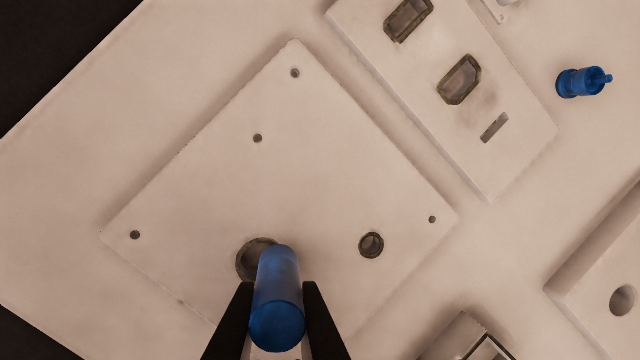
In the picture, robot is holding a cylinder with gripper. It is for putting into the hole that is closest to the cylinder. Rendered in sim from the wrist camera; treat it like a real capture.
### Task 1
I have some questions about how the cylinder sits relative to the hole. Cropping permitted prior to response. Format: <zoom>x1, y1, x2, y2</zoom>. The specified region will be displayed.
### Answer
<zoom>220, 220, 360, 360</zoom>
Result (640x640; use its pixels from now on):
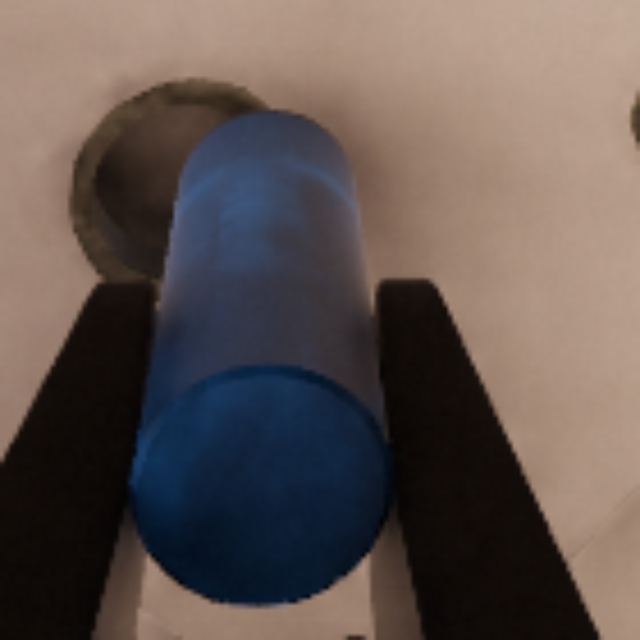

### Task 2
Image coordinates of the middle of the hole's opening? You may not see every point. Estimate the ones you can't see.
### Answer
[185, 194]

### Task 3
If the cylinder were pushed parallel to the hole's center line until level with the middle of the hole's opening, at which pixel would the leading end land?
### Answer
[262, 171]

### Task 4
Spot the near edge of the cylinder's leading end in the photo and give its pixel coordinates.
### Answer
[253, 108]

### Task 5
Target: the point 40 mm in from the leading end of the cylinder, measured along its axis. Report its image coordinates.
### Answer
[264, 417]

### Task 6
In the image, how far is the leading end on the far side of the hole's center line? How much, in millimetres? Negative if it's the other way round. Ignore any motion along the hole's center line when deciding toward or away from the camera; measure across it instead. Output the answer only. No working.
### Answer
-1

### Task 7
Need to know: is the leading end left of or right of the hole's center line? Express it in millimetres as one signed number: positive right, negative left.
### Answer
7

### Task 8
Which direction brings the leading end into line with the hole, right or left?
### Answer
Left

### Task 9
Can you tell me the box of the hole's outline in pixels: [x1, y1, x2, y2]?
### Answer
[91, 105, 278, 282]

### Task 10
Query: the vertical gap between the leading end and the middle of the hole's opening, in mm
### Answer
5 mm

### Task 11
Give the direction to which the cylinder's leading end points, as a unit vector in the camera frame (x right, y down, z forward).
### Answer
[-0.11, -0.14, 0.98]

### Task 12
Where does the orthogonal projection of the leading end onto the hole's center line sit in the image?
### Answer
[188, 216]

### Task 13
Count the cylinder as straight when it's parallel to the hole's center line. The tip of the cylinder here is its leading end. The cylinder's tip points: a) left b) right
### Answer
b

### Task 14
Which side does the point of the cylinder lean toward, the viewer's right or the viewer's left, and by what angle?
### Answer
The viewer's right, 5.4°

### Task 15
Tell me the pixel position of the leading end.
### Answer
[267, 192]

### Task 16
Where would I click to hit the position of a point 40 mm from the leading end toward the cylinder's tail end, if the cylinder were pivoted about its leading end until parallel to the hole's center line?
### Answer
[321, 412]

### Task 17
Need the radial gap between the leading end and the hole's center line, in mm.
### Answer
7 mm
